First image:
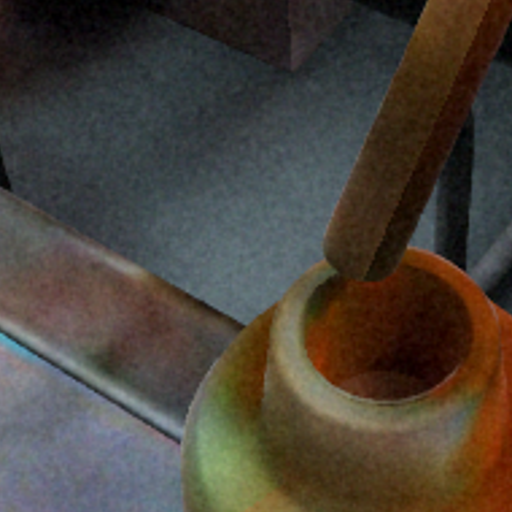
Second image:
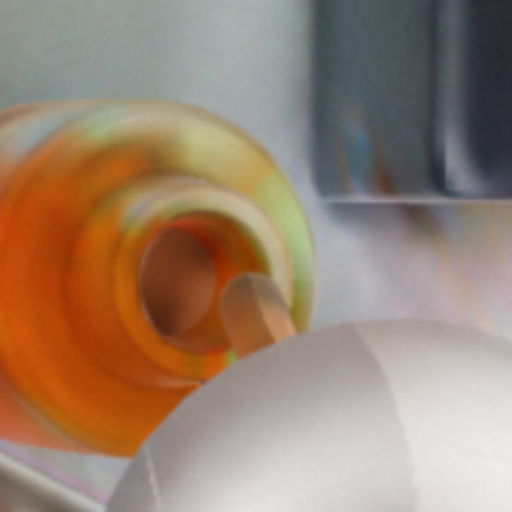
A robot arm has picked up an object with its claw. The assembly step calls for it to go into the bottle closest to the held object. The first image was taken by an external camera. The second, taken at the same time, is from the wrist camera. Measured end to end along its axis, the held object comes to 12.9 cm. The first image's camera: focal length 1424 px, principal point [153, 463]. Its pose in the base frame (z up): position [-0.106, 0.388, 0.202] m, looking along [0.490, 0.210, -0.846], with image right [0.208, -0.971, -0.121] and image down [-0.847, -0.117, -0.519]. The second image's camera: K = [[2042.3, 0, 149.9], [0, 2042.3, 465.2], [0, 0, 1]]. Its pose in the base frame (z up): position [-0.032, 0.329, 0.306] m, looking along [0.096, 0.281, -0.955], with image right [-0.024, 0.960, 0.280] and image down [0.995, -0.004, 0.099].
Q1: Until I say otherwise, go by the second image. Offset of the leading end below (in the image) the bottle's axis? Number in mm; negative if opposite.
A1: 1.8

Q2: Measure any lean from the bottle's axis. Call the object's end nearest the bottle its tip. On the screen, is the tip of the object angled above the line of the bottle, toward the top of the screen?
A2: Yes

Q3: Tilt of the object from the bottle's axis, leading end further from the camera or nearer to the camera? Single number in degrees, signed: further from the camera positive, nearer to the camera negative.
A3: 13

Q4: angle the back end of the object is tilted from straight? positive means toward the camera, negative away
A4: +13°
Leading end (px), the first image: [357, 259]
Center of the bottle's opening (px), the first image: [384, 330]
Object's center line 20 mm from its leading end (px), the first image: [425, 62]
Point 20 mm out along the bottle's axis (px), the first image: [389, 173]
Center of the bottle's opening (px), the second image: [205, 283]
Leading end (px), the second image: [250, 303]
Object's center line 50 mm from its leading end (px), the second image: [309, 423]
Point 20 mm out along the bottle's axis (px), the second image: [269, 285]
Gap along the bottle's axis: 7.0 mm
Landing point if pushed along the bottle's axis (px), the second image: [228, 301]
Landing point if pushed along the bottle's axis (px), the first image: [357, 310]

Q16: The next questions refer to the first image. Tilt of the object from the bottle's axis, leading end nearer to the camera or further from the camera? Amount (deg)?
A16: Nearer, 9°

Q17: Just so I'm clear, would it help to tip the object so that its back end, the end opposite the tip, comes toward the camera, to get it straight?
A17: Yes

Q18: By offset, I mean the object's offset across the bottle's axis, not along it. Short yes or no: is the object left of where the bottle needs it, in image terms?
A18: Yes
